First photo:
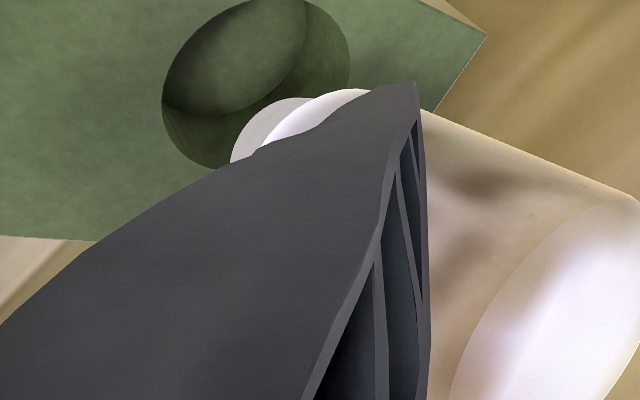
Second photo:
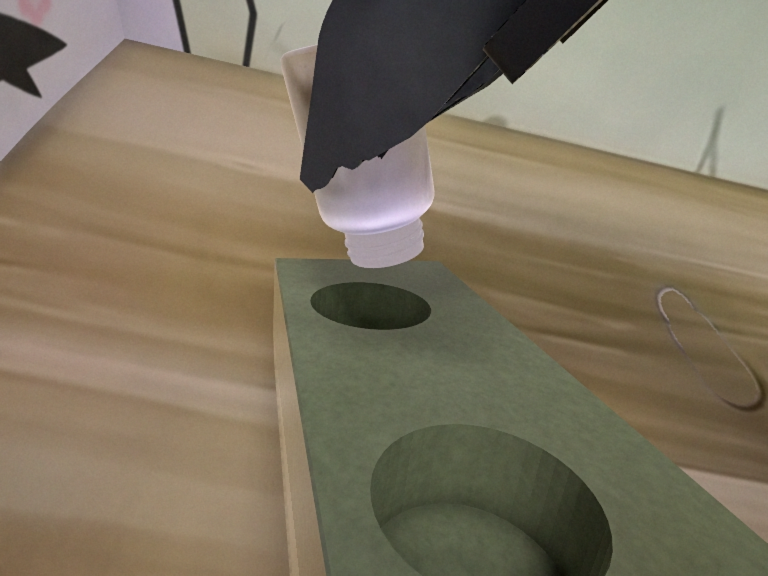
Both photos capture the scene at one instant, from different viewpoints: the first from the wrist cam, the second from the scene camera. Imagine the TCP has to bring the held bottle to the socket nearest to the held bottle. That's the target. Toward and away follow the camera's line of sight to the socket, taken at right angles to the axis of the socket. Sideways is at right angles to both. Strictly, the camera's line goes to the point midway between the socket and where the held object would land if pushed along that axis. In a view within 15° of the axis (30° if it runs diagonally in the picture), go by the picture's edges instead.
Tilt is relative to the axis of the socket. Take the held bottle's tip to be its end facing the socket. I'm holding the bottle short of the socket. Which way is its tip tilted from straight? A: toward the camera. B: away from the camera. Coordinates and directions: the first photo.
B

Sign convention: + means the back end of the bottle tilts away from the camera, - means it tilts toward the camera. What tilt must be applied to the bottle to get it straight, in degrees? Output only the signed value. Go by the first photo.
+12

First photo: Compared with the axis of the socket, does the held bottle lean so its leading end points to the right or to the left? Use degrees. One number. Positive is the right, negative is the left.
-14

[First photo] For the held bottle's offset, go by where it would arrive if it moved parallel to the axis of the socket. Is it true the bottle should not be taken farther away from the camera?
Yes

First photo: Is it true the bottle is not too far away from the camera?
No
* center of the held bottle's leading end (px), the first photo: (288, 161)
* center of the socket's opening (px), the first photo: (261, 92)
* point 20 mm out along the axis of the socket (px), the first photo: (308, 159)
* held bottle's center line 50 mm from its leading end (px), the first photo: (523, 318)
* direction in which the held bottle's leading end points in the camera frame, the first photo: [-0.54, -0.39, 0.75]
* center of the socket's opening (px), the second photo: (371, 303)
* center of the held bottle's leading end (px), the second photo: (387, 251)
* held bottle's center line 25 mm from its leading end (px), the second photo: (370, 167)
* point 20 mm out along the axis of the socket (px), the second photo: (377, 240)
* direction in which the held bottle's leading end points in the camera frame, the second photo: [0.19, 0.88, 0.45]
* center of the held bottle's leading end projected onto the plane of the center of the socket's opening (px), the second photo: (381, 303)
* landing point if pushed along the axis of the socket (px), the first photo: (251, 105)
